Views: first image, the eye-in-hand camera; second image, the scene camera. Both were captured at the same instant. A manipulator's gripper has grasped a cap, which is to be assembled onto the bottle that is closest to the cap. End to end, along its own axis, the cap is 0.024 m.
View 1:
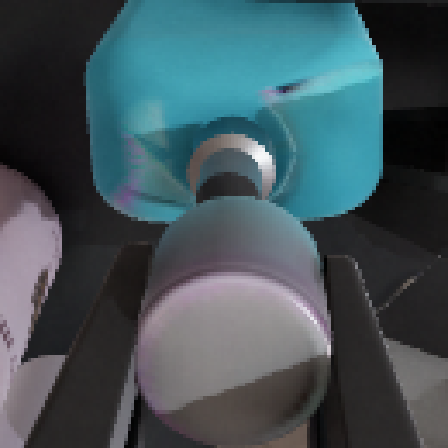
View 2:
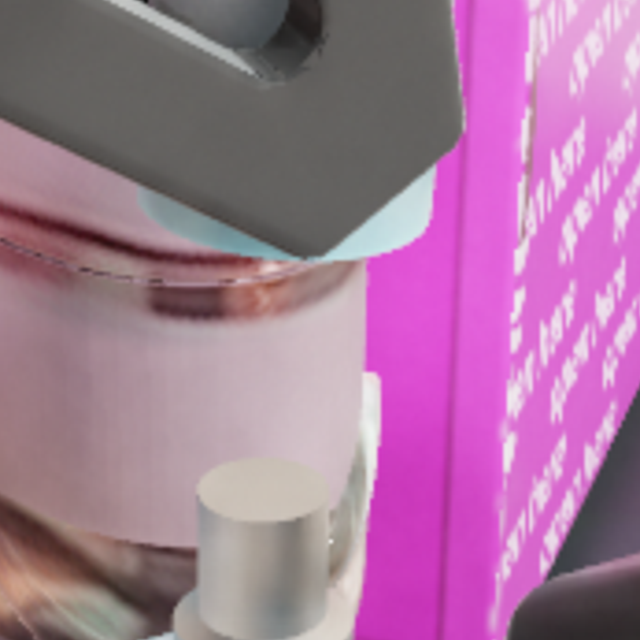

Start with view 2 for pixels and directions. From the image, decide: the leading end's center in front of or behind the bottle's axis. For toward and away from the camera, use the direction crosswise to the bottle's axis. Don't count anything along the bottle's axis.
In front
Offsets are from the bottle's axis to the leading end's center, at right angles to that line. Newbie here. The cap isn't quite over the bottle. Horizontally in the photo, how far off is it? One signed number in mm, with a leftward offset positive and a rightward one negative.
-1.4 mm
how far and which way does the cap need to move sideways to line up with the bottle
1.4 mm left
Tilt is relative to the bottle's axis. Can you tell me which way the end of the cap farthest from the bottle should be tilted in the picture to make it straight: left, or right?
Left
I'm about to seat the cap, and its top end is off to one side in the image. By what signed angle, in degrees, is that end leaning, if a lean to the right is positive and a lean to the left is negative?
4.5°
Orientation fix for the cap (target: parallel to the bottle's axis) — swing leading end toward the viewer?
No
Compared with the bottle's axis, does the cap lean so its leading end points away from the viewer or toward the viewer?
Toward
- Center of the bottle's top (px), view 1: (228, 203)
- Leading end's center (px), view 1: (237, 275)
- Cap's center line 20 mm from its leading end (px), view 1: (233, 348)
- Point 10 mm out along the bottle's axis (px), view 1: (226, 232)
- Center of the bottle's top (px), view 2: (263, 489)
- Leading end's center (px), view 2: (283, 201)
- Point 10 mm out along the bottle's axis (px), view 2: (263, 370)
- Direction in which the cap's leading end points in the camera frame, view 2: [-0.07, 0.87, 0.49]
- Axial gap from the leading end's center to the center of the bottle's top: 24.2 mm
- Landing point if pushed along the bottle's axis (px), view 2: (282, 496)
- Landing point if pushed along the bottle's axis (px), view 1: (239, 198)
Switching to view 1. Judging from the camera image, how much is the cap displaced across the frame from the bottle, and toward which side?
1.6 mm toward the right
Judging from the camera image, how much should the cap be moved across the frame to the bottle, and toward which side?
1.6 mm toward the left
